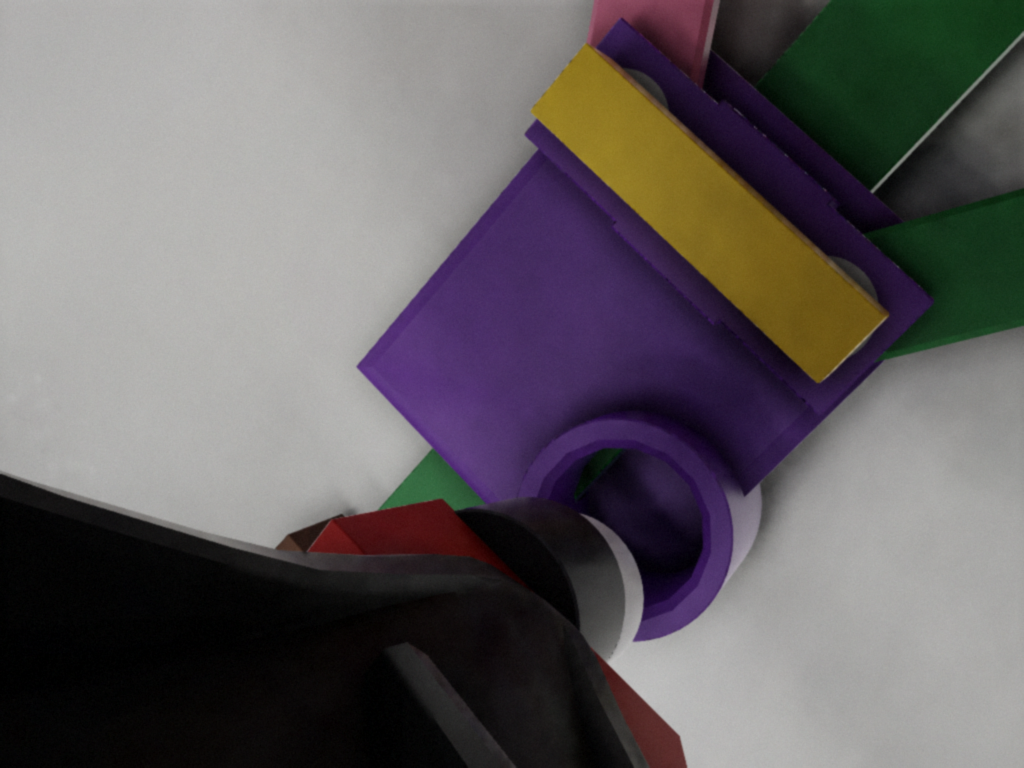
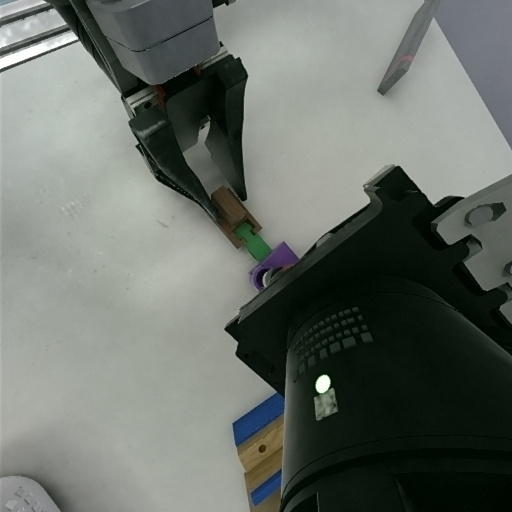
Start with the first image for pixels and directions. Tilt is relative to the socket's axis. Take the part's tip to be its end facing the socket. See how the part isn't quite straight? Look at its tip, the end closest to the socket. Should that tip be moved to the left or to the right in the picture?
Left
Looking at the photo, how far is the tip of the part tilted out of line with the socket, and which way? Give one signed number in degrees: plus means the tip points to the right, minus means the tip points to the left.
3.4°
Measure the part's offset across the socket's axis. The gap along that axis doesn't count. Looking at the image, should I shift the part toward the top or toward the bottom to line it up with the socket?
Shift it toward the top of the image.
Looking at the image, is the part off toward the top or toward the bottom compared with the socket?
It's off toward the bottom of the image.
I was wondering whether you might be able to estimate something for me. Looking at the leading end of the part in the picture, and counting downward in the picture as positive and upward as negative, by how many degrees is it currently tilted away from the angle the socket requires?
+4.8°
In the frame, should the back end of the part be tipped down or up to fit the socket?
down
